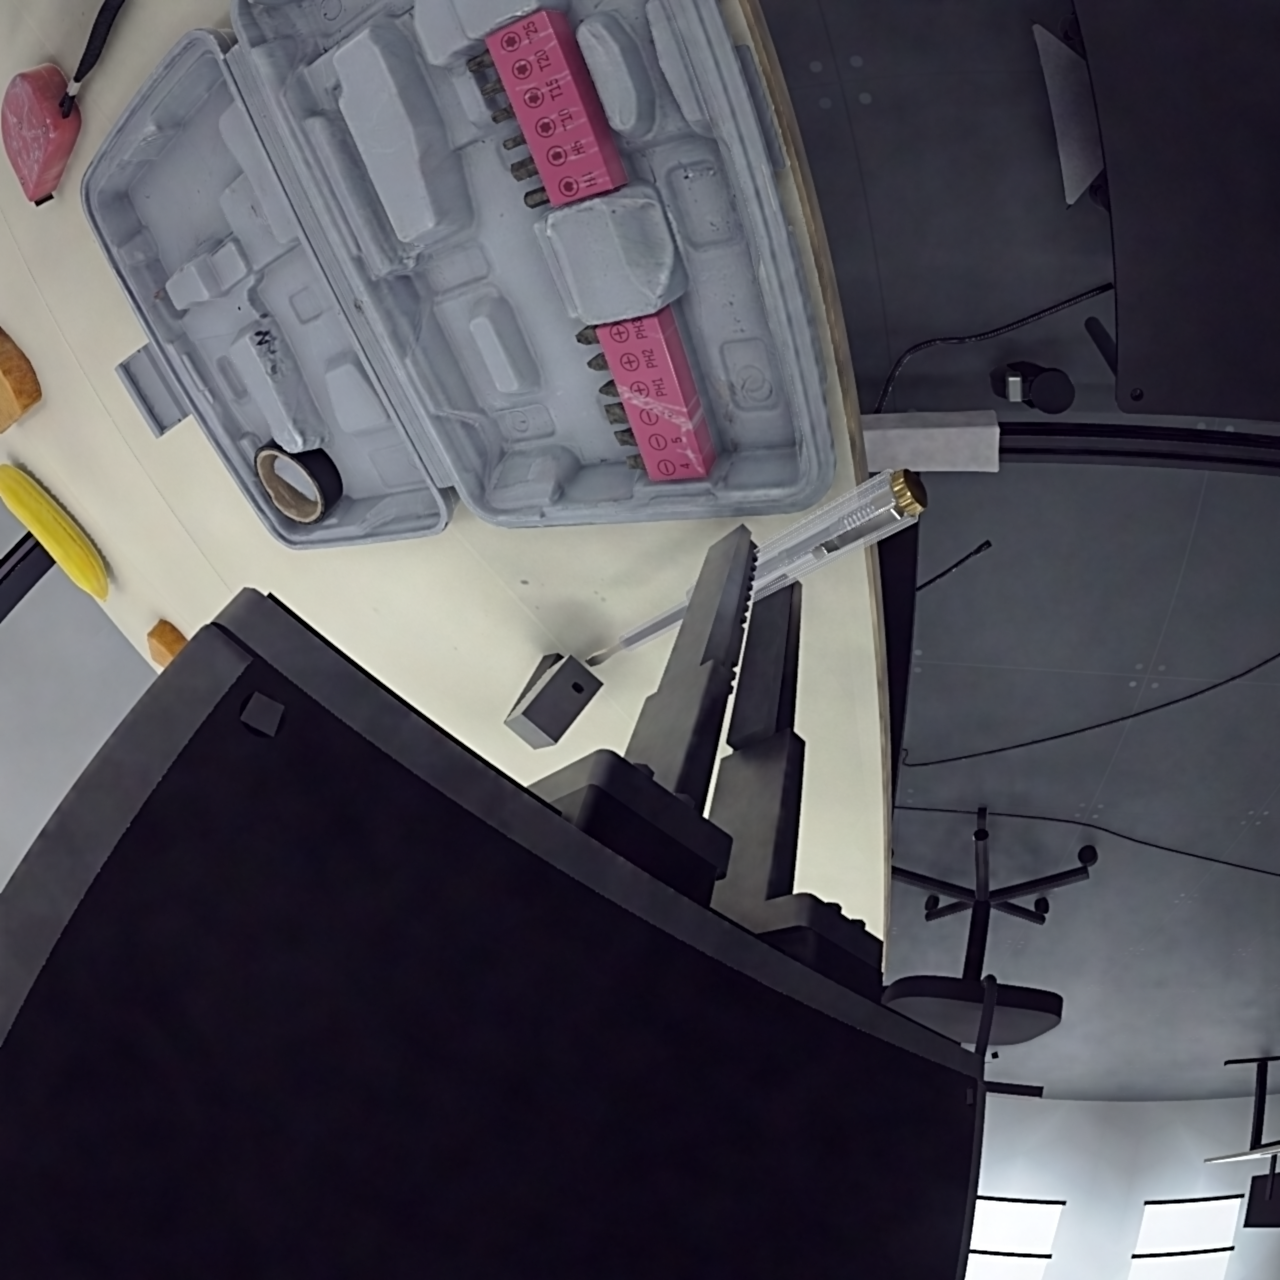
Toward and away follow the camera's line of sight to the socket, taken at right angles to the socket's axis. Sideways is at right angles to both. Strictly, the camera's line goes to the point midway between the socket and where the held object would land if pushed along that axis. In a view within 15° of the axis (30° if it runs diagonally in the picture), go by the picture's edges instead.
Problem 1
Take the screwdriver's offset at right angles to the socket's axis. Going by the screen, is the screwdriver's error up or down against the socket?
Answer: The error is up on the screen.
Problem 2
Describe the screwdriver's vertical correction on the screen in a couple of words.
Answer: Move it down
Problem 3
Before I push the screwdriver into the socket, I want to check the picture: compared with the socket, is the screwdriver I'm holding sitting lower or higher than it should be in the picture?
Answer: higher
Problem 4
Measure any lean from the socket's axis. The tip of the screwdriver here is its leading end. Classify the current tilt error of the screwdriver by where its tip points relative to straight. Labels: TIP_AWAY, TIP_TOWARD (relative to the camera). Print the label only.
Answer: TIP_TOWARD
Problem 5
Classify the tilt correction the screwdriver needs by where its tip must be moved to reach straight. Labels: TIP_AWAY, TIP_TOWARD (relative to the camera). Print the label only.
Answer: TIP_AWAY
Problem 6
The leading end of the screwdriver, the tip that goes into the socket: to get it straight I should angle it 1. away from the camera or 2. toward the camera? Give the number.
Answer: 1
